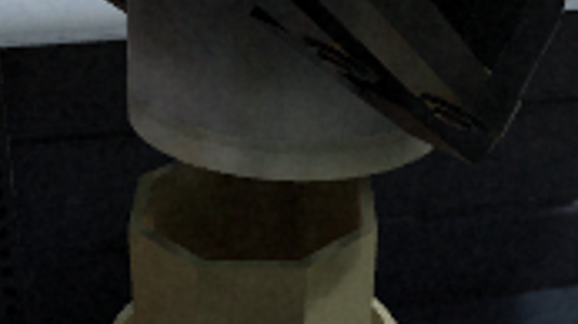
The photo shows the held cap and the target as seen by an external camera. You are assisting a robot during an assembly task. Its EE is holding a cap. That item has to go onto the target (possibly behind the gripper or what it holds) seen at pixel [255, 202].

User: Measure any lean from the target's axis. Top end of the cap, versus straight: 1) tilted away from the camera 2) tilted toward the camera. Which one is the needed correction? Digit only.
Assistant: 2
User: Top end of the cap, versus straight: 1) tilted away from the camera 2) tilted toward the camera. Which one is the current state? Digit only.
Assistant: 1
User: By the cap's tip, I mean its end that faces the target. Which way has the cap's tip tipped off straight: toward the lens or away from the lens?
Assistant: Toward the lens, by 3°.
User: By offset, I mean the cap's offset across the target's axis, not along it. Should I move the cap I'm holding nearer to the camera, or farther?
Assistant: I should move it nearer.
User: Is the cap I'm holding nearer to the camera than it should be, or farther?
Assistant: It's farther than it should be.
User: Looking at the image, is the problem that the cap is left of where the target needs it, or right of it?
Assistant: It's right of it.
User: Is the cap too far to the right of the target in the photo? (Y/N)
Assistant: Y
